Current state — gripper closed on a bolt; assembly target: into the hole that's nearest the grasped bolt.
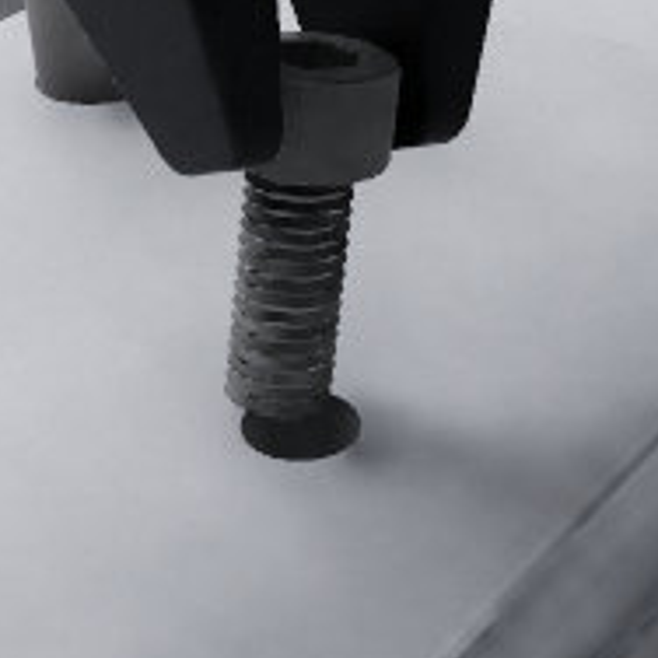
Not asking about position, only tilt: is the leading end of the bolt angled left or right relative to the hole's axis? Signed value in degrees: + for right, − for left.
-11
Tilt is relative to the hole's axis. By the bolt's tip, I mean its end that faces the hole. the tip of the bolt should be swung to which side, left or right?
right
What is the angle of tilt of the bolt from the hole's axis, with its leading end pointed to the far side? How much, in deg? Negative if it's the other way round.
-7
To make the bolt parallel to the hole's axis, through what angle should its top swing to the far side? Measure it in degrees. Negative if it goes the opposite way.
-7
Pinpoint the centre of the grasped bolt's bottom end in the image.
(276, 395)
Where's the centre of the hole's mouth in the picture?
(300, 423)
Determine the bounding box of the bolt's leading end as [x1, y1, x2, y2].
[224, 370, 330, 421]
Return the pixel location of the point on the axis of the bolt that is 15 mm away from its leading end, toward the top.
(295, 219)
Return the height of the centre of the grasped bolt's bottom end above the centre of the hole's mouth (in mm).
1.1
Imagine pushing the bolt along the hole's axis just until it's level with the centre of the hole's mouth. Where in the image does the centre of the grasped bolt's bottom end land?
(278, 406)
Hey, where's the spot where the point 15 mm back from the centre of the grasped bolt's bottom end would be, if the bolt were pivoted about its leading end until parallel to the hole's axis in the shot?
(257, 229)
